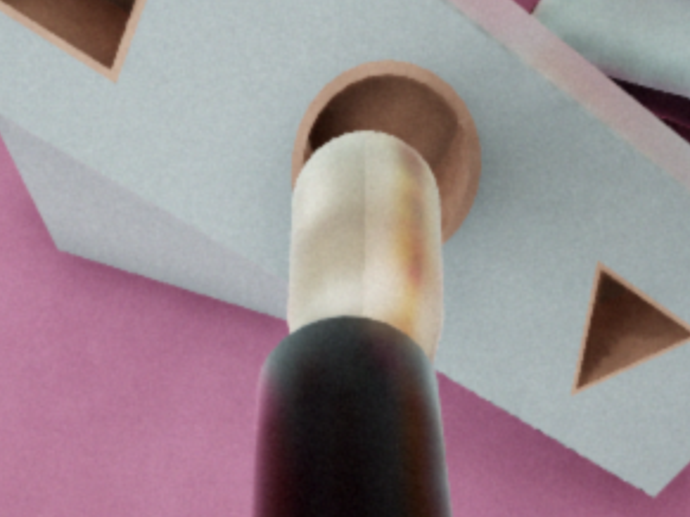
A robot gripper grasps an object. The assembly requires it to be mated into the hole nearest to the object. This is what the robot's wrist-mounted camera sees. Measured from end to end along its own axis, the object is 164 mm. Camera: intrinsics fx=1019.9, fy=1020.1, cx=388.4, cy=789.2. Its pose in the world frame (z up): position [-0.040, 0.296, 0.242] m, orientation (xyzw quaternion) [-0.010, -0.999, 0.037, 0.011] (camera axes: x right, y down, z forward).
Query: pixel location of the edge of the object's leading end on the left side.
(292, 211)
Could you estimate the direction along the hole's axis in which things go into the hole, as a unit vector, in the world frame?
[0.00, -0.85, -0.53]
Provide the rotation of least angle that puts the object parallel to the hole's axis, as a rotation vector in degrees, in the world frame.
[2, 0, 0]
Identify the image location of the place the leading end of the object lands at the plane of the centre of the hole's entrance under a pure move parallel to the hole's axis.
(364, 163)
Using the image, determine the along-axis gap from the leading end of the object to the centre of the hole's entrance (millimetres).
15.7
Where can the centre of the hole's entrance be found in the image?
(385, 173)
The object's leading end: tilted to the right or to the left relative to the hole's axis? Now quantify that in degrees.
0°
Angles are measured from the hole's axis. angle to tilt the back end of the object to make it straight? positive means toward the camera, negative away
+2°
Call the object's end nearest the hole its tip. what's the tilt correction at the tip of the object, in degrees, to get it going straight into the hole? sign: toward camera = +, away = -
-2°
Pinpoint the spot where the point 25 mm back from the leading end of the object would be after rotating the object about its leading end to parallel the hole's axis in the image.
(368, 287)
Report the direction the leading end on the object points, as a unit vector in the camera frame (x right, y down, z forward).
[-0.04, -0.82, 0.57]
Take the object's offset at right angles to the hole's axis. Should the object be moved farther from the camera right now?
Yes
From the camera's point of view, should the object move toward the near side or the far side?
Toward the far side.
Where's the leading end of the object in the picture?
(365, 207)
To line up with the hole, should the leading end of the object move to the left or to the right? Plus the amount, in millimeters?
3.5 mm right
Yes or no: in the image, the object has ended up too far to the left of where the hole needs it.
Yes
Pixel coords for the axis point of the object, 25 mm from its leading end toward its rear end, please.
(369, 292)
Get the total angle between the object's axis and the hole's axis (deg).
2
